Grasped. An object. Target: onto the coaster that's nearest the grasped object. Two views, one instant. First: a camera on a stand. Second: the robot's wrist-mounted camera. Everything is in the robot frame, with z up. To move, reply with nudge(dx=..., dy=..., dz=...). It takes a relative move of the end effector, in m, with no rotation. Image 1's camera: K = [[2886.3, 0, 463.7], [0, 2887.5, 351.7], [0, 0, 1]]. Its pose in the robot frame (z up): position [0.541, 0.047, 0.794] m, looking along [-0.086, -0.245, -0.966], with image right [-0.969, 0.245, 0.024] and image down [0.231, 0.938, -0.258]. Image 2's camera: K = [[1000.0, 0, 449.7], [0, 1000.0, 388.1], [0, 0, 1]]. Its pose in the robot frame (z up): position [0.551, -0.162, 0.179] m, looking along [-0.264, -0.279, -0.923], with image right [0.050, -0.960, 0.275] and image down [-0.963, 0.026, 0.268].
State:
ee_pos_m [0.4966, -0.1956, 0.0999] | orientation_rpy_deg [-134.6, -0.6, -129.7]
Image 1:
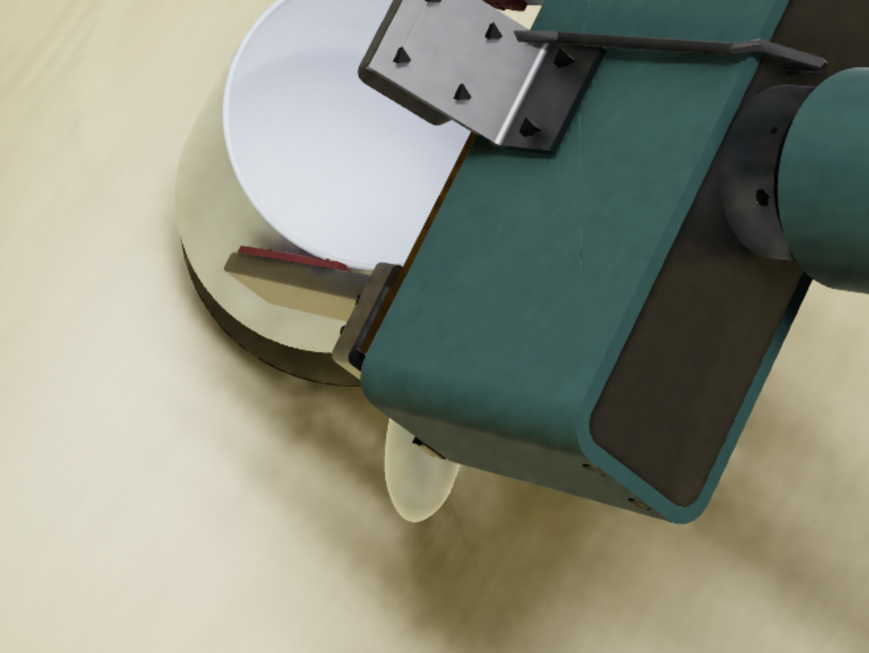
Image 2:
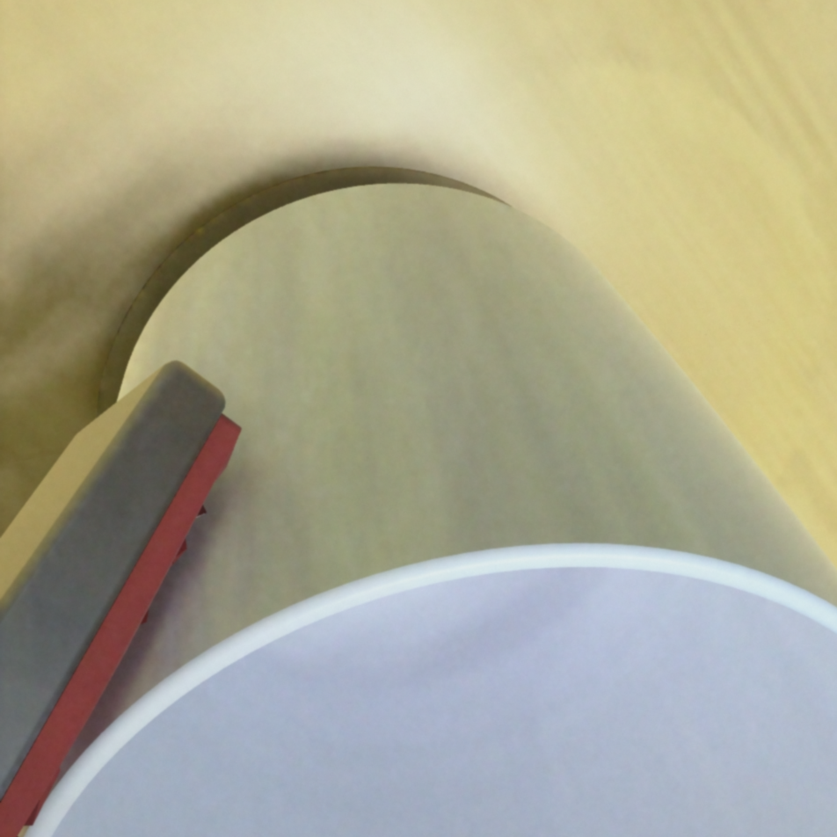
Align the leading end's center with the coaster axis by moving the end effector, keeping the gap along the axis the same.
nudge(dx=-0.0076, dy=-0.0030, dz=0.0000)

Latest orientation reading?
[-134.6, -0.6, -129.7]
